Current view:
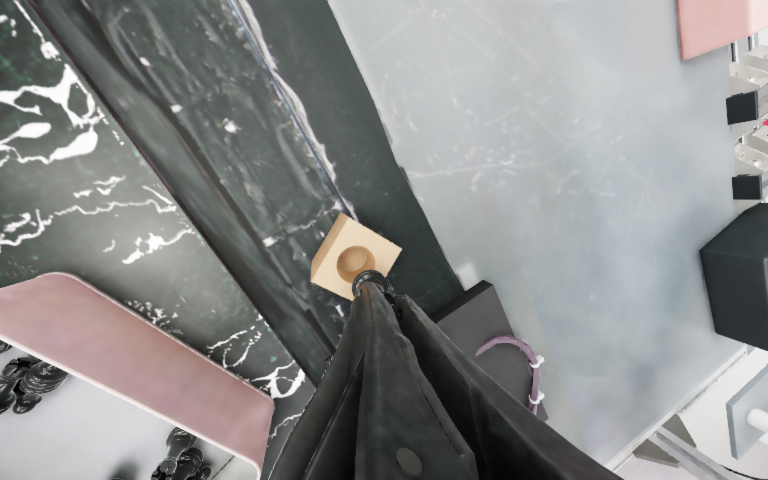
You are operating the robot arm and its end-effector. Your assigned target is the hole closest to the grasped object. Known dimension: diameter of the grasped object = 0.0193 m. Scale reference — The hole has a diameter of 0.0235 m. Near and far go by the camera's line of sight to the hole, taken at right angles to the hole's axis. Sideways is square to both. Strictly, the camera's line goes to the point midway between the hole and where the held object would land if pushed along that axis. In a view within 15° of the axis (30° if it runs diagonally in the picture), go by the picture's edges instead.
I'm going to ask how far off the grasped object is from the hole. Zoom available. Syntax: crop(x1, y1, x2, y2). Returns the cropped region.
crop(310, 220, 410, 320)
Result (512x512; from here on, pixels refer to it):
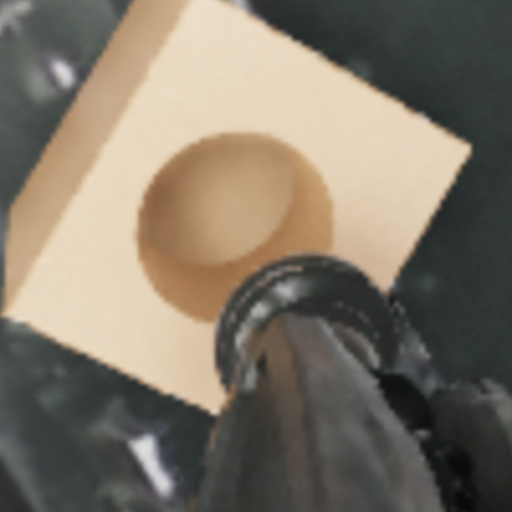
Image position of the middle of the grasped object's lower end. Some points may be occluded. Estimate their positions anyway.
(302, 338)
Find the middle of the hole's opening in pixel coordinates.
(237, 229)
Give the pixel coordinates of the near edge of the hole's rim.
(187, 145)
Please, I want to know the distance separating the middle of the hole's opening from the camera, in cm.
15.0 cm
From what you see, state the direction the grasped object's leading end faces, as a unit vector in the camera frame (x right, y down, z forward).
[-0.27, -0.17, 0.95]
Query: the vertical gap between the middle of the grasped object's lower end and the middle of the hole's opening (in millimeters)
17.7 mm
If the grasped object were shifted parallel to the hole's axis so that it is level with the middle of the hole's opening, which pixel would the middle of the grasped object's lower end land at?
(271, 287)
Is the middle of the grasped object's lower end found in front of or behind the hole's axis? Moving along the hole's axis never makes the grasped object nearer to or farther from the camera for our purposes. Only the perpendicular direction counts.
behind
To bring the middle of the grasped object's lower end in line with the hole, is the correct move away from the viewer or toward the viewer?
toward
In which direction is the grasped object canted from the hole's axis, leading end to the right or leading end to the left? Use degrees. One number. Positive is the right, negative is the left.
0
